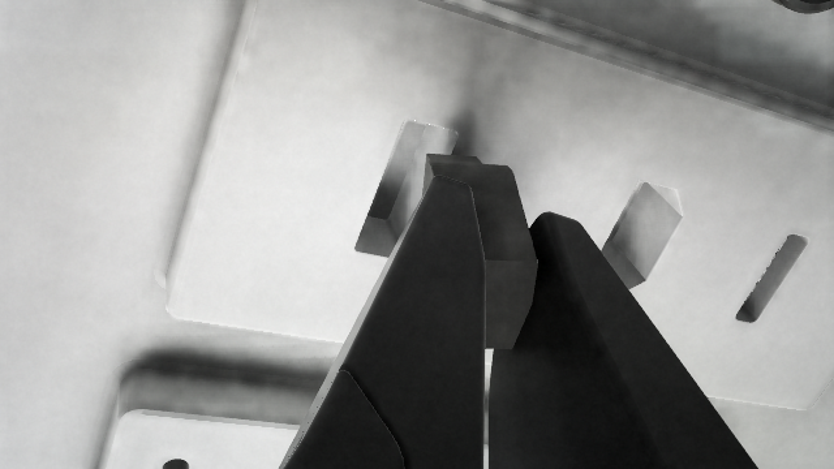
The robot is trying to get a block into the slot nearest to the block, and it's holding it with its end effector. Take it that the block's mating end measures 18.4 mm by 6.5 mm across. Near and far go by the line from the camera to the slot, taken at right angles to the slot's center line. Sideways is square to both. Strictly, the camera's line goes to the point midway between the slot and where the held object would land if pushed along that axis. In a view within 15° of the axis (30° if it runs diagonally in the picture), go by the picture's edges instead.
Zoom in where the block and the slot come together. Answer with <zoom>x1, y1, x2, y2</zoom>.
<zoom>240, 20, 680, 460</zoom>
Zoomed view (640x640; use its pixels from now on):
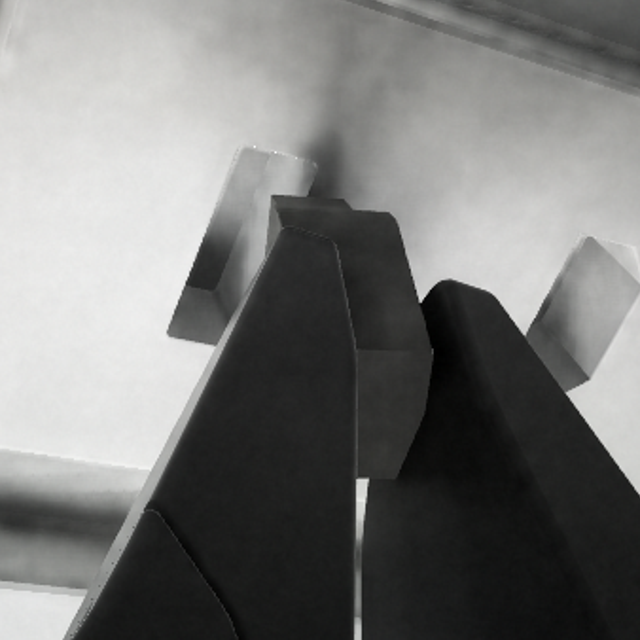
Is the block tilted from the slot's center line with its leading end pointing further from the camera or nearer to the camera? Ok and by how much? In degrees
further, 14 deg
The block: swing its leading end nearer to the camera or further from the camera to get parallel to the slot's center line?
nearer
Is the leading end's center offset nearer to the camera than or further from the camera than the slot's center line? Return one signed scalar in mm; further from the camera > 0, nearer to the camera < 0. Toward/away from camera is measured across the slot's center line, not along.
5.0
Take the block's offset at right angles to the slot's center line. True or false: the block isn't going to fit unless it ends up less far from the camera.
True
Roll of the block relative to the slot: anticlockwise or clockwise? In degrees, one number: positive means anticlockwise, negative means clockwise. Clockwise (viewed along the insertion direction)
13
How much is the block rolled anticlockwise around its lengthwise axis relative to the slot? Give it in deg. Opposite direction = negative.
13
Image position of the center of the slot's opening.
[241, 252]
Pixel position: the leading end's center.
[296, 297]
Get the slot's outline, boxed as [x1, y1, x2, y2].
[165, 143, 320, 351]
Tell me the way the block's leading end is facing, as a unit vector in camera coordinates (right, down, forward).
[-0.14, -0.33, 0.93]
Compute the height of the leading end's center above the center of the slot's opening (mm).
3.0 mm
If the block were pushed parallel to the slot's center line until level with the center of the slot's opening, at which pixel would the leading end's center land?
[287, 281]
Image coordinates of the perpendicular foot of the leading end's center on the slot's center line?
[249, 269]
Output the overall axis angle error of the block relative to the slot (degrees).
14 deg
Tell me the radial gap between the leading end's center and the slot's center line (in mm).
5.6 mm
